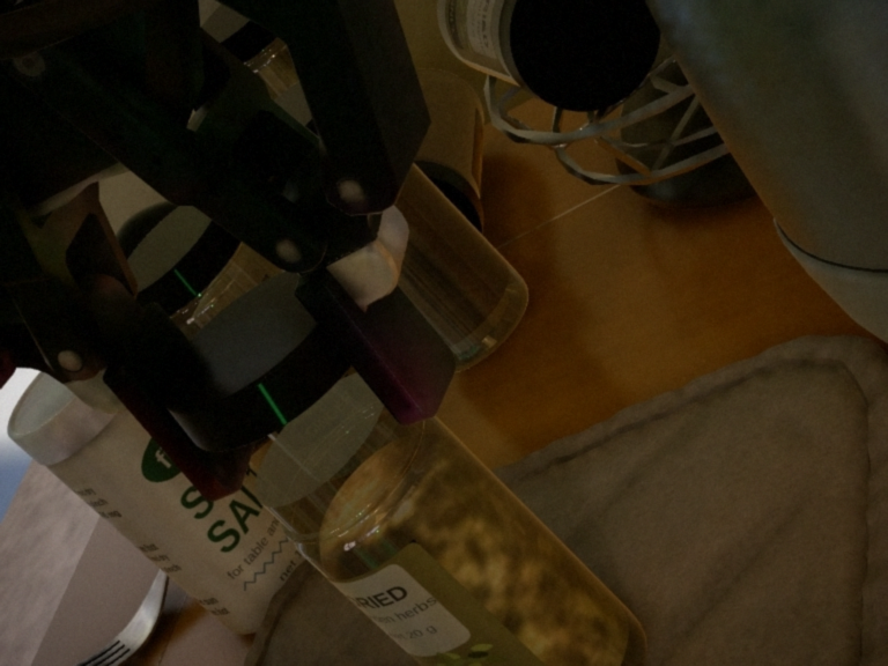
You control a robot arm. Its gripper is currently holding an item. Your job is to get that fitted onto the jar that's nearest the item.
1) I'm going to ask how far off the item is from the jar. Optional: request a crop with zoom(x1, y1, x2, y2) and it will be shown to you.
zoom(50, 236, 480, 666)
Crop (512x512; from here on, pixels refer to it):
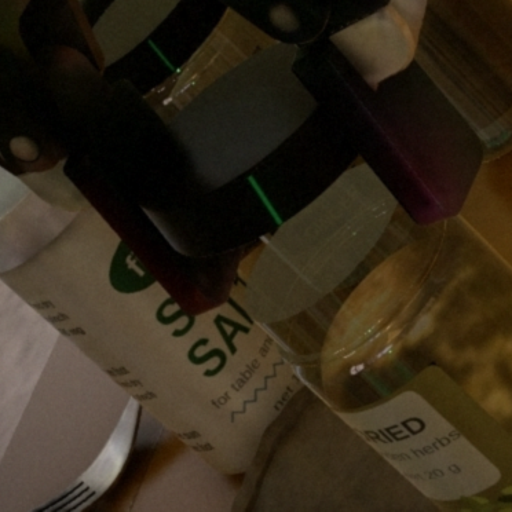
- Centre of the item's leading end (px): (275, 165)
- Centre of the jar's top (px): (321, 240)
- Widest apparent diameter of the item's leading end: 261 px
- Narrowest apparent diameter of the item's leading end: 101 px
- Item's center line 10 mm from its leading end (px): (240, 121)
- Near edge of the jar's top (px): (353, 271)
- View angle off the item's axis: 67 deg
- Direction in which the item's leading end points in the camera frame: [0.54, 0.73, 0.42]
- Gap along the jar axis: 17.3 mm
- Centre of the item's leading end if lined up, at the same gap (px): (252, 175)
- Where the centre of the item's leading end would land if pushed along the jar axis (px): (344, 231)
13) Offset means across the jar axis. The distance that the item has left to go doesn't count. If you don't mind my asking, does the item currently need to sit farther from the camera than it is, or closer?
farther
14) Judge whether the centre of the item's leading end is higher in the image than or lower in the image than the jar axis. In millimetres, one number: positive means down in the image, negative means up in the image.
-3.8
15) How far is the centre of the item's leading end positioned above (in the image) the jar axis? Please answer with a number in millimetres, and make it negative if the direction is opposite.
3.8
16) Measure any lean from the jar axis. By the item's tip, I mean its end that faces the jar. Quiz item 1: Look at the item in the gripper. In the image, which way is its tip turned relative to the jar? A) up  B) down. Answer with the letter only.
B
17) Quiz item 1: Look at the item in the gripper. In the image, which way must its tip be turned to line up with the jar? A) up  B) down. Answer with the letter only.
A
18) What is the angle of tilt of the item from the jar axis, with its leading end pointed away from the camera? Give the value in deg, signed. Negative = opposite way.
1
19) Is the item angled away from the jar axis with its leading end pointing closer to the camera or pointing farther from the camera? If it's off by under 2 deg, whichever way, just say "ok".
ok
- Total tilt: 7 deg
